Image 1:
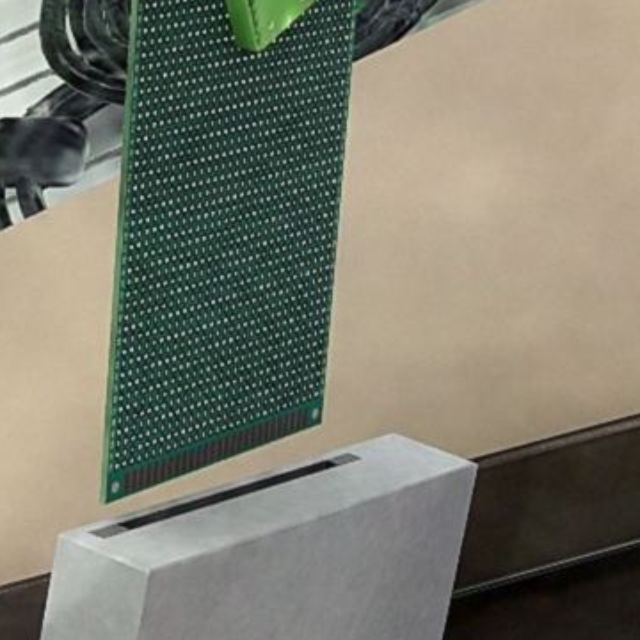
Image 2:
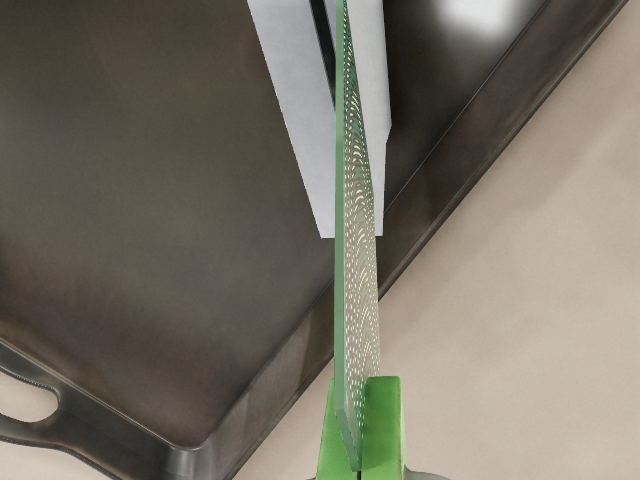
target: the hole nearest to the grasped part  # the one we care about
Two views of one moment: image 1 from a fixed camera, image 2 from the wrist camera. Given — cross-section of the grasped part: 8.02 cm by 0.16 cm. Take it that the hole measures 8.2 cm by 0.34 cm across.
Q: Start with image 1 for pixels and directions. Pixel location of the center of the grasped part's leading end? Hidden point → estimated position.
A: [215, 461]

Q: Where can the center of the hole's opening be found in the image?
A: [233, 493]

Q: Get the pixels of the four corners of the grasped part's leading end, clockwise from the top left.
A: [99, 503], [316, 422], [321, 424], [104, 505]

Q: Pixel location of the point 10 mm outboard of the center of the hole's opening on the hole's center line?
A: [241, 450]

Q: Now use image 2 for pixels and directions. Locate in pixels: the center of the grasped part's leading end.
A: [357, 97]

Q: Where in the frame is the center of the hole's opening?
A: [335, 85]

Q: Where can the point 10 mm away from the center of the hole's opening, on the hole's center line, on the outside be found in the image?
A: [333, 109]

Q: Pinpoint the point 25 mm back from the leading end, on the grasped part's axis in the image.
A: [358, 156]

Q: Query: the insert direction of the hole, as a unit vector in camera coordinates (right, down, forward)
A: [0.08, -0.81, 0.58]

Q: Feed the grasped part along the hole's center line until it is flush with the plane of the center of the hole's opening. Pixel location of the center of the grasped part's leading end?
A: [358, 85]

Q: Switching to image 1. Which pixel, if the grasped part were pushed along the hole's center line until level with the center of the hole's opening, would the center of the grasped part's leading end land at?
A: [211, 483]

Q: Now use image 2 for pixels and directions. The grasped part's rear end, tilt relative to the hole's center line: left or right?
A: Right

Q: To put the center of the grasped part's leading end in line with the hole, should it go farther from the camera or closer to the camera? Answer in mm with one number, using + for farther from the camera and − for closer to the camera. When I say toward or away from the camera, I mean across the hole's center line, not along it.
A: +0.6

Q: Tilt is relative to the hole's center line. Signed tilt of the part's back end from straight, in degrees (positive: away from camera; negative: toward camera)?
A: -5°

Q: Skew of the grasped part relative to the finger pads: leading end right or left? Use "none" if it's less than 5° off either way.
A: none

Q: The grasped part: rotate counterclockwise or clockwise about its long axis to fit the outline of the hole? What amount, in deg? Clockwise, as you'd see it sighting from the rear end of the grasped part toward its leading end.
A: 2° counterclockwise

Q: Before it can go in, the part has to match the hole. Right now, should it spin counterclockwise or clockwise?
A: counterclockwise
